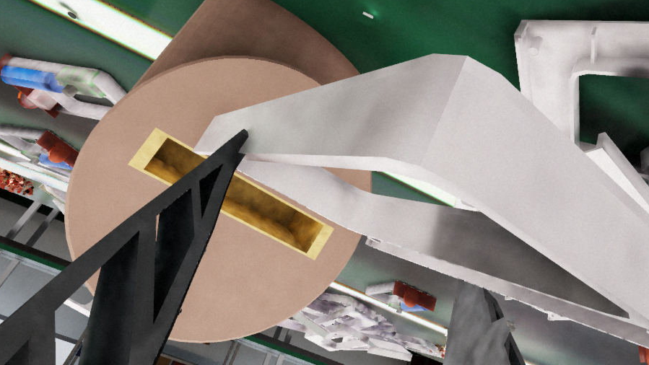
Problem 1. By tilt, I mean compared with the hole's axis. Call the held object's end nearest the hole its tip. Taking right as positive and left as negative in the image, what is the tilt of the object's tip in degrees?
-7°
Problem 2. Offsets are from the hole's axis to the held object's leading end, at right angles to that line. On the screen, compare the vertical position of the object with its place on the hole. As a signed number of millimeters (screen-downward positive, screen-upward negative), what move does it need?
+10.5 mm
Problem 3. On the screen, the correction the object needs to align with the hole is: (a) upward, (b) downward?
(b) downward
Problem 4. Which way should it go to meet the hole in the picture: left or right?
Left
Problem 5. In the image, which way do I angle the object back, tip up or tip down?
Tip up
